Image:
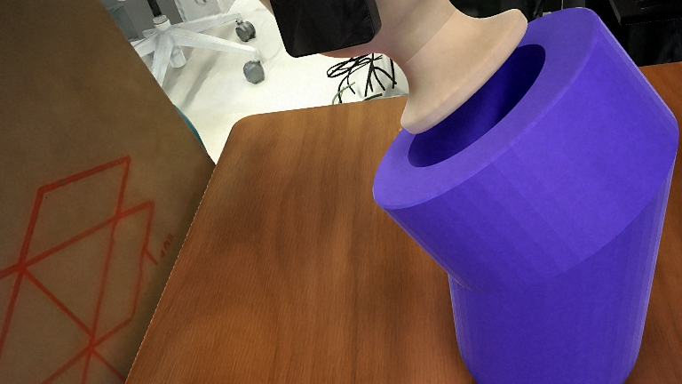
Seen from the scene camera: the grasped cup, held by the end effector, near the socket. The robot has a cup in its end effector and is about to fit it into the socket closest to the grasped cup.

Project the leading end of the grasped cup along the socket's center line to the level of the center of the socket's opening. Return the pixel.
[477, 90]

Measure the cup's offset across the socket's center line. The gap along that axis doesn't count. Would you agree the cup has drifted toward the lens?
No

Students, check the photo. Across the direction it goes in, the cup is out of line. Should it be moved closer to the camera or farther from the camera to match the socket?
Closer

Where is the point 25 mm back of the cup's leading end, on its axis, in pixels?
[400, 10]

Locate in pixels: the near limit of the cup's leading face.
[478, 91]

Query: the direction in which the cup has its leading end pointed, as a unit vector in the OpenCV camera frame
[0.72, 0.67, 0.16]

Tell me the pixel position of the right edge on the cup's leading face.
[528, 20]

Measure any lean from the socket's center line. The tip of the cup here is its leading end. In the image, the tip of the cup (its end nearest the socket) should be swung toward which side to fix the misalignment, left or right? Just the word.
left

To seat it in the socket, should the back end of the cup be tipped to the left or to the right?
right

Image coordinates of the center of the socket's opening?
[472, 105]

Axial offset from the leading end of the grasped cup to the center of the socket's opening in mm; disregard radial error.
4.3 mm

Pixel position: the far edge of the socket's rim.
[457, 87]

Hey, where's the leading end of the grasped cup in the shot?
[467, 79]

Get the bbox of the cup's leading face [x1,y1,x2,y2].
[411, 21, 530, 136]

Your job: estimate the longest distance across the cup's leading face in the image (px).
163 px

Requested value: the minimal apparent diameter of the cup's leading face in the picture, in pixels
29 px

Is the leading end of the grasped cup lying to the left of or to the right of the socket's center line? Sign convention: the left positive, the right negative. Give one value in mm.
-3.4

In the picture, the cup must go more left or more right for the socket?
More left

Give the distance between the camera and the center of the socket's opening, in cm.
15.9 cm

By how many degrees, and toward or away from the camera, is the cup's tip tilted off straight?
6 degrees, toward the camera.

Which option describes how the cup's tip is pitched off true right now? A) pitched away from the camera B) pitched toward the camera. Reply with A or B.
B
